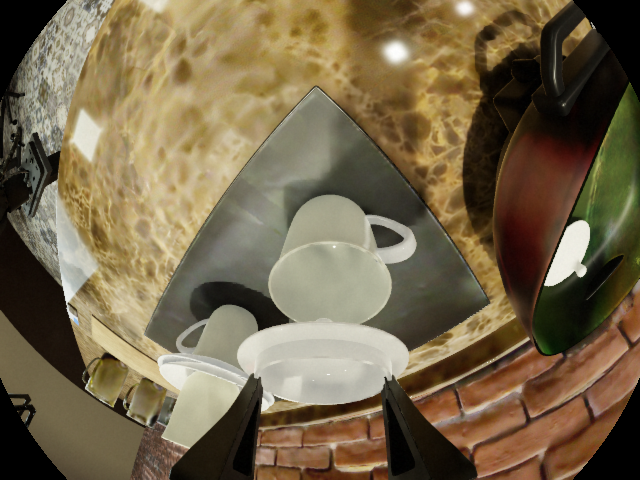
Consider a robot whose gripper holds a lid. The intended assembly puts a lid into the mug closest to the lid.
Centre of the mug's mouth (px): (329, 293)
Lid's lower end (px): (323, 321)
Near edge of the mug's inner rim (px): (331, 244)
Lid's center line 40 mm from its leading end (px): (323, 376)
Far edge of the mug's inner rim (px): (328, 328)
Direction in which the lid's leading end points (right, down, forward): [0.02, -0.56, 0.83]
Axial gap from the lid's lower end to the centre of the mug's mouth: 19.8 mm
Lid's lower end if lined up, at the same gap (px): (329, 315)
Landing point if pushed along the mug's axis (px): (324, 299)
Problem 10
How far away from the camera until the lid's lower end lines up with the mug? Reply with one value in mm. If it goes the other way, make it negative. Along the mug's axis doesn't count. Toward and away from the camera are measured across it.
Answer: -6.3
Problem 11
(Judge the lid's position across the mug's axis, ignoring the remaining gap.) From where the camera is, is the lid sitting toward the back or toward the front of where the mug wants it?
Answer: back
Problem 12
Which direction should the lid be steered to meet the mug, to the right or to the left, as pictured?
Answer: It should be steered to the right.
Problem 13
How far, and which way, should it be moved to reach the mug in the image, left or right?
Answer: 3.6 mm right
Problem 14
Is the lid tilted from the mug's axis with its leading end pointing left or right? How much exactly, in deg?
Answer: Left, 1 deg
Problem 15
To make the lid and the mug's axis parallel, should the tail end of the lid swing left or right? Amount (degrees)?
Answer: Left, 1 deg
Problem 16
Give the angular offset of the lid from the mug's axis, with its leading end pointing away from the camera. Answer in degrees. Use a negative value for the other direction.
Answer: -1
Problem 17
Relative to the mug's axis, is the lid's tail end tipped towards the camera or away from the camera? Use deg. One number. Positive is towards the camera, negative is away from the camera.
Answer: -1
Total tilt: 1 deg
